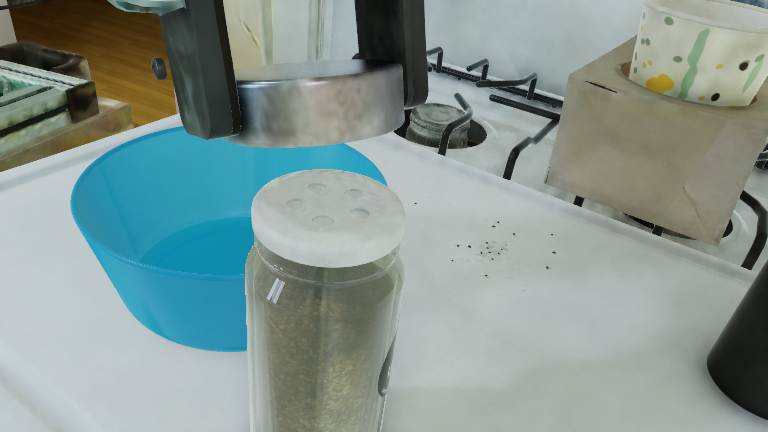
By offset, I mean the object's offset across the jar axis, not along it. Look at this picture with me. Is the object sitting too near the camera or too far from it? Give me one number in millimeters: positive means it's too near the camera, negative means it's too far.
-7.2 mm
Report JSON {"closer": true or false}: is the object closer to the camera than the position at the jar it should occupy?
{"closer": false}
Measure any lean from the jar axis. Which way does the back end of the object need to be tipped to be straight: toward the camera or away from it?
The back end needs to be tipped toward the camera.
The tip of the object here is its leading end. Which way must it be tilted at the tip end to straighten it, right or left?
left
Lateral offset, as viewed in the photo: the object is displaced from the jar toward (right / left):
Left
